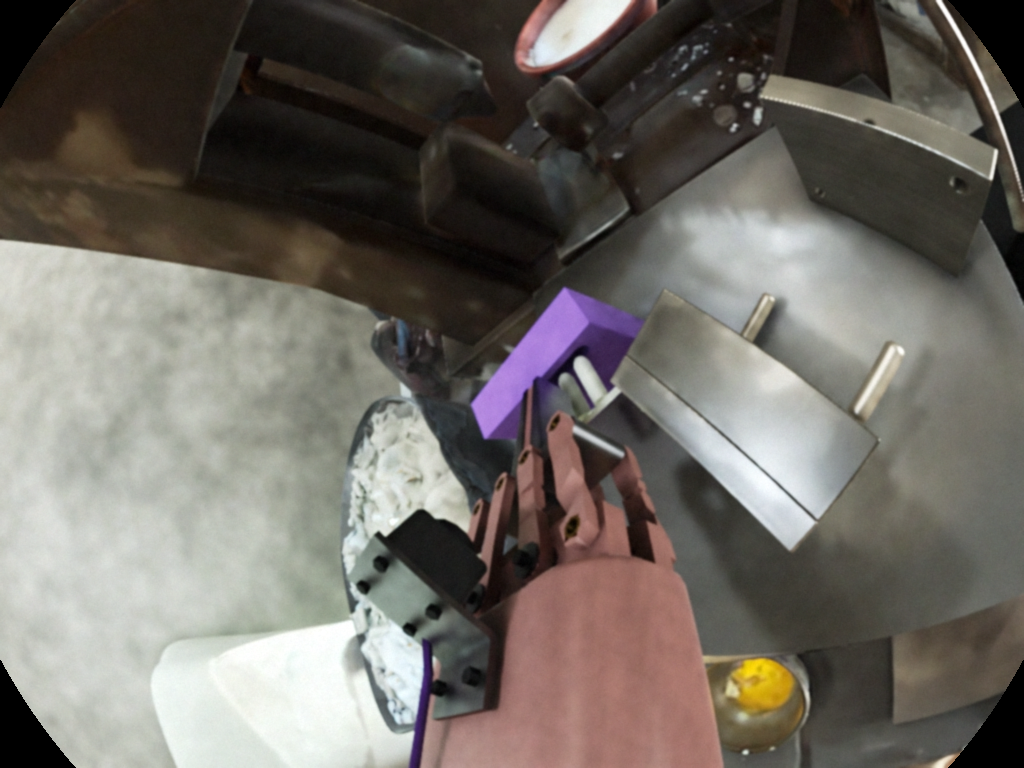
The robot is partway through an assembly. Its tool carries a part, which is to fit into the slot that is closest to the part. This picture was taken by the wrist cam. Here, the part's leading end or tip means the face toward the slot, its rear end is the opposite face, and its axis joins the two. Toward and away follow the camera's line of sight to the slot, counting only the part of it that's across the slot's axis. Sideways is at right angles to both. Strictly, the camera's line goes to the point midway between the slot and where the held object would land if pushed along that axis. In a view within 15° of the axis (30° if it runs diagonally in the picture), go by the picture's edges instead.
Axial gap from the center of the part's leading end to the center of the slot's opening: 3.5 mm
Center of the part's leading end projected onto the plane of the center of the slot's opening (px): (553, 379)
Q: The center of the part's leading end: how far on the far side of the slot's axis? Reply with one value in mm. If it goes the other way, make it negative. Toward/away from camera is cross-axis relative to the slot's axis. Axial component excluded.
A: 0.5
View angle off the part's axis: 56°
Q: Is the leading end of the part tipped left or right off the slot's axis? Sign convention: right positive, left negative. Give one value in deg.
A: 1
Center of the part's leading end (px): (556, 384)
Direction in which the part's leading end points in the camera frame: [-0.31, -0.74, 0.60]
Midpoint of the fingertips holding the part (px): (546, 397)
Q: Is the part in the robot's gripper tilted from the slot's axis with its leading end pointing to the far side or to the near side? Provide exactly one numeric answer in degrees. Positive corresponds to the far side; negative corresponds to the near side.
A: 4
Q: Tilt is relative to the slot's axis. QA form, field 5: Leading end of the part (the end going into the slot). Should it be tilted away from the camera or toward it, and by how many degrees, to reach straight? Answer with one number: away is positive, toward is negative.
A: -4°
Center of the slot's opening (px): (558, 376)
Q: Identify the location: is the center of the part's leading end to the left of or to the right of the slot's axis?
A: Left
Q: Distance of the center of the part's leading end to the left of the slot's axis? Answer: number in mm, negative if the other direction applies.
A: 3.3
